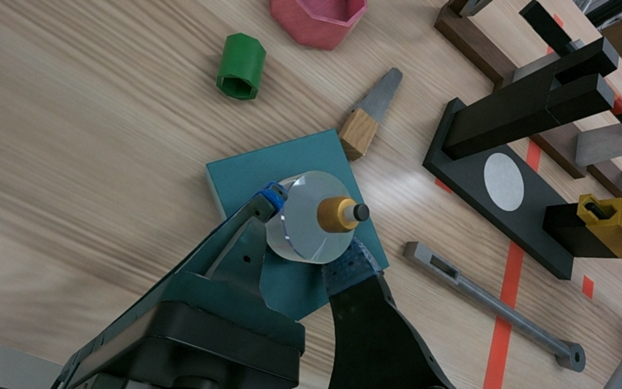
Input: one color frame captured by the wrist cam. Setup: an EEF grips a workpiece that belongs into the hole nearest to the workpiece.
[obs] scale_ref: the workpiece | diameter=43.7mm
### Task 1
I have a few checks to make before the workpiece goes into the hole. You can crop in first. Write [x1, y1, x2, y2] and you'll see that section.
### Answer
[220, 130, 410, 320]
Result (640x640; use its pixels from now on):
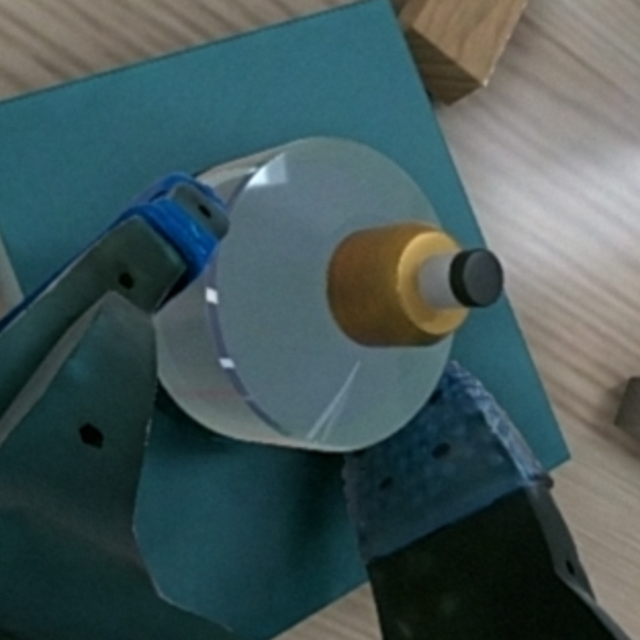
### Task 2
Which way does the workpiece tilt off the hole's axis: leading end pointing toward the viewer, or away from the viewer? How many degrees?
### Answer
Toward, 12 deg
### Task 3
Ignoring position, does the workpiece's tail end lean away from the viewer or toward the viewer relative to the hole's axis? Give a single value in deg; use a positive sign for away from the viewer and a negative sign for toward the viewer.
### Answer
12
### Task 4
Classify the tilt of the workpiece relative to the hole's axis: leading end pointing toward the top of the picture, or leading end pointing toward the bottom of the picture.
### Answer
Up
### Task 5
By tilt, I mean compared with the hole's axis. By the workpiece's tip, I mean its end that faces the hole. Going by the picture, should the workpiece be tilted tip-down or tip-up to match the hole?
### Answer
tip-down
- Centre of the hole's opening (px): (249, 301)
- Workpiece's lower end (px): (261, 298)
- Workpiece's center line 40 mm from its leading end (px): (438, 281)
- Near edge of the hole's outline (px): (115, 337)
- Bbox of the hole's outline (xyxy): [111, 166, 373, 443]
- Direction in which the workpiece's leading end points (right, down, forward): [-0.58, 0.12, 0.80]
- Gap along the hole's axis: 5.4 mm
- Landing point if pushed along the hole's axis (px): (250, 301)
